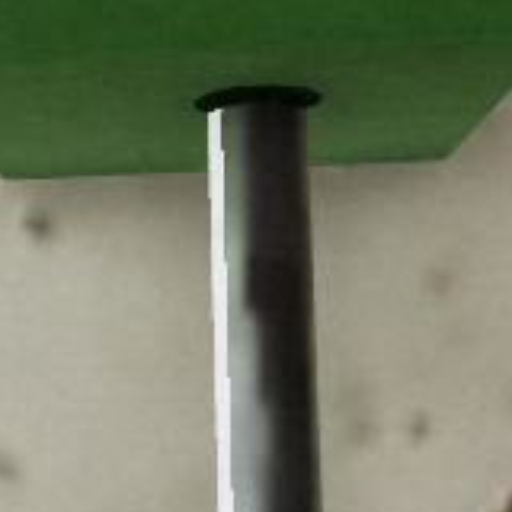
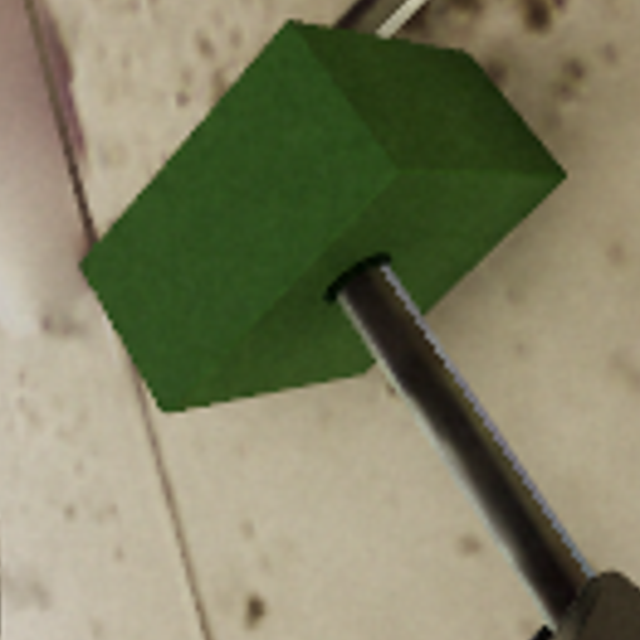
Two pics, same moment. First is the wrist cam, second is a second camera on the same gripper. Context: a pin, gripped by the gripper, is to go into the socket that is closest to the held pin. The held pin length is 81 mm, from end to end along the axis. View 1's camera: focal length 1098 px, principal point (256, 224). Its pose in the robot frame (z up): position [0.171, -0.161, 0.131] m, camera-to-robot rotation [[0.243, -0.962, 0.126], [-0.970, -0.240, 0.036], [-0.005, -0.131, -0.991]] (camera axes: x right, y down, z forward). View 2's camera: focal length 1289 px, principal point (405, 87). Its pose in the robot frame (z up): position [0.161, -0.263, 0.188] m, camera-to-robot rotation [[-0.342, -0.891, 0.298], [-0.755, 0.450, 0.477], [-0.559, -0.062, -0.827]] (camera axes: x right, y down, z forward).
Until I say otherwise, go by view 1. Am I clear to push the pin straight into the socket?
Yes. It's lined up and straight, so slide it straight in.

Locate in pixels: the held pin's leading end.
(257, 115)

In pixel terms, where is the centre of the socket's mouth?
(257, 101)

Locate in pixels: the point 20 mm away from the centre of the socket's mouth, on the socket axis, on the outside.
(268, 323)

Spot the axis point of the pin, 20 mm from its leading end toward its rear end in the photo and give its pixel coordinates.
(265, 335)

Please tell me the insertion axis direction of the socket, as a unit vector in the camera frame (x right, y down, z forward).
[-0.05, -0.99, 0.13]

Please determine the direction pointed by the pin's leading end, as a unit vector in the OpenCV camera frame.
[-0.03, -0.99, 0.13]

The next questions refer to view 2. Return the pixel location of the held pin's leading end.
(363, 284)

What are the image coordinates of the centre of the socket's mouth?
(357, 278)

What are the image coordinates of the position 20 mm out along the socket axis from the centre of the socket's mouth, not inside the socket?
(433, 390)

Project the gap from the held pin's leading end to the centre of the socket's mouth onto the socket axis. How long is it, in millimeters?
1 mm

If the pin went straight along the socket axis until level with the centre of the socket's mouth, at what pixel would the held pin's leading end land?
(359, 278)

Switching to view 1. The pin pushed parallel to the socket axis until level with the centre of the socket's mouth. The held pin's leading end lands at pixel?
(257, 103)

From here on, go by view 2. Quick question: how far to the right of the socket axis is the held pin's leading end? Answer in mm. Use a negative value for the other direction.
0
